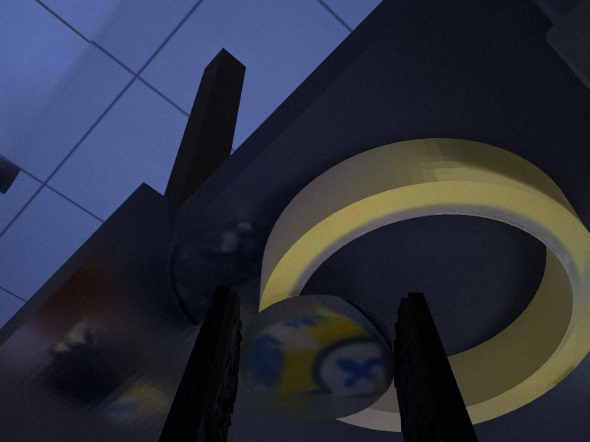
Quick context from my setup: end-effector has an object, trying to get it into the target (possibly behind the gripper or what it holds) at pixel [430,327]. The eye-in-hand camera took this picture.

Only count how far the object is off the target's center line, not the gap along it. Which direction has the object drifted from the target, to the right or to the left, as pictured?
It has drifted to the left.
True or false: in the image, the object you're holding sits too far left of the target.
True
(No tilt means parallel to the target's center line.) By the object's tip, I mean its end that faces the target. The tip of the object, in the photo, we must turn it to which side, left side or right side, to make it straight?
left
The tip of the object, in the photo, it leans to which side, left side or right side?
right
